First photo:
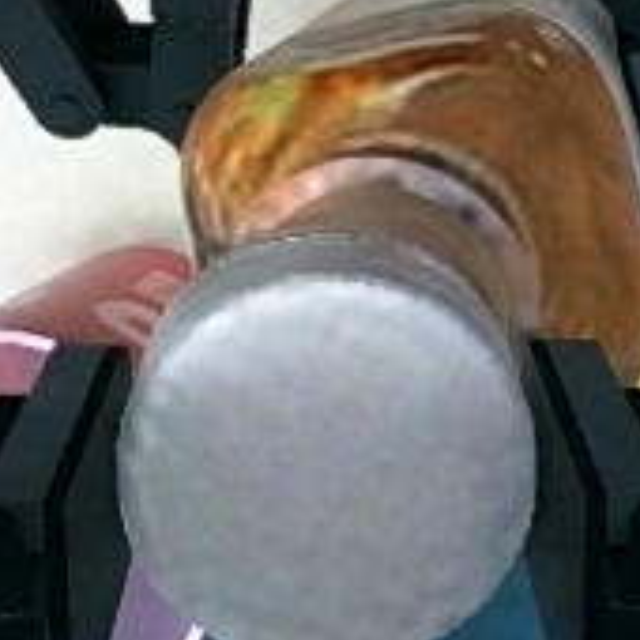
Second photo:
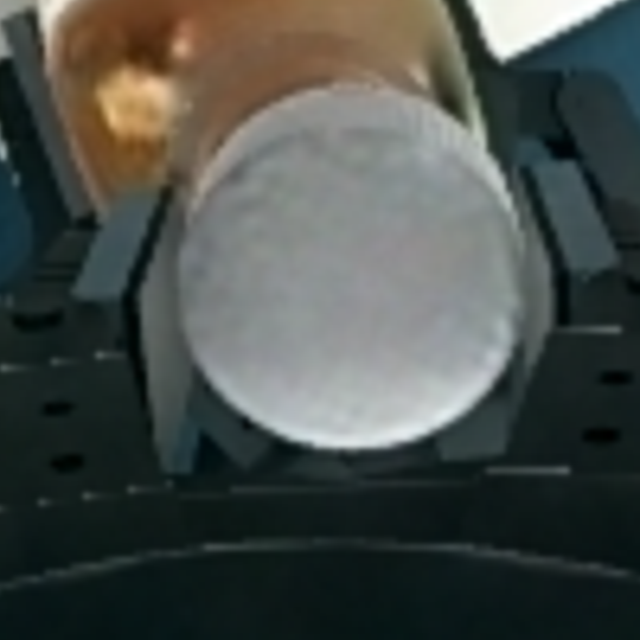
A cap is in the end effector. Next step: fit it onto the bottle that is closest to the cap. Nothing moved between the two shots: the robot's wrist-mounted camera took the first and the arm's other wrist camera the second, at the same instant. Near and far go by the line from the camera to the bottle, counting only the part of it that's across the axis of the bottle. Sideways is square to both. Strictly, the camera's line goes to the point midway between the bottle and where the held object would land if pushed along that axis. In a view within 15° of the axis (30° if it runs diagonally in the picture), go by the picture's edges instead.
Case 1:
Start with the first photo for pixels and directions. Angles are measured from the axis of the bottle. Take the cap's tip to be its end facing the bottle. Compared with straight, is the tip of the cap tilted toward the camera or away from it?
The tip is tilted 6° away from the camera.
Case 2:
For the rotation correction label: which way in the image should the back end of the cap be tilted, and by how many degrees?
Left, 11°
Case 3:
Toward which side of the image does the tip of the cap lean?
Left
